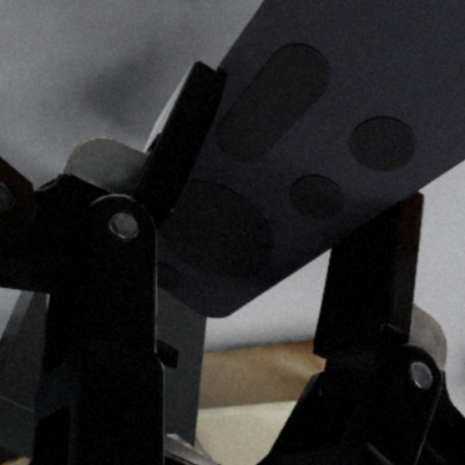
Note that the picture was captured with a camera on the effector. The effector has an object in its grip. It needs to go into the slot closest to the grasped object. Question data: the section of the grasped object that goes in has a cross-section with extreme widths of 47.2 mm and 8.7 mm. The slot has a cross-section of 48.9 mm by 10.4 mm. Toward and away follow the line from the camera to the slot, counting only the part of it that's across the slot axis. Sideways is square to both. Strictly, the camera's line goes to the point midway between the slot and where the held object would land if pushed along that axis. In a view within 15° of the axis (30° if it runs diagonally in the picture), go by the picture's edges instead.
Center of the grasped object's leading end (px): (160, 277)
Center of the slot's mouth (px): (123, 331)
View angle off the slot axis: 45.6°
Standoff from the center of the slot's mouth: 33.6 mm
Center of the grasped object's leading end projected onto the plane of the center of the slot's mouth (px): (108, 329)
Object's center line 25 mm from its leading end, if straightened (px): (208, 229)
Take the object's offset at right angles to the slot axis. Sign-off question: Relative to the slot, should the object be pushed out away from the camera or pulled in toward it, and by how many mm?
Out away from the camera, 4.5 mm
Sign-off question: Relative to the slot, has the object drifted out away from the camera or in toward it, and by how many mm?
In toward the camera, 4.5 mm
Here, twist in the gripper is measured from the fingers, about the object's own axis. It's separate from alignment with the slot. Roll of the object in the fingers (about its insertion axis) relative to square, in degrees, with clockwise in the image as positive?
11.2°
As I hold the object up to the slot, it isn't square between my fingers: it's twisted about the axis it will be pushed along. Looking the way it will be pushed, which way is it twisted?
Clockwise
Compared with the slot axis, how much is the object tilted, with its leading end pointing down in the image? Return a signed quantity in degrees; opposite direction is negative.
-0.8
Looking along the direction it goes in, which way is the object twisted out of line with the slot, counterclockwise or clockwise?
It's twisted 11.2° clockwise out of line.
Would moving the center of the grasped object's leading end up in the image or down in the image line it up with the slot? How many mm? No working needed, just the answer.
4.3 mm down
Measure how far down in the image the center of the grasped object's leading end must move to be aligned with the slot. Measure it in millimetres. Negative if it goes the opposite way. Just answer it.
4.3
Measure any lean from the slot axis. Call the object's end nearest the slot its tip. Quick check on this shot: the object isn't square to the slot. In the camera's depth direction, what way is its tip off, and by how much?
Away from the camera, 17.1°
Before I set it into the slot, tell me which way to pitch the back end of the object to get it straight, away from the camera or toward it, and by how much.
Away from the camera by 17.1°
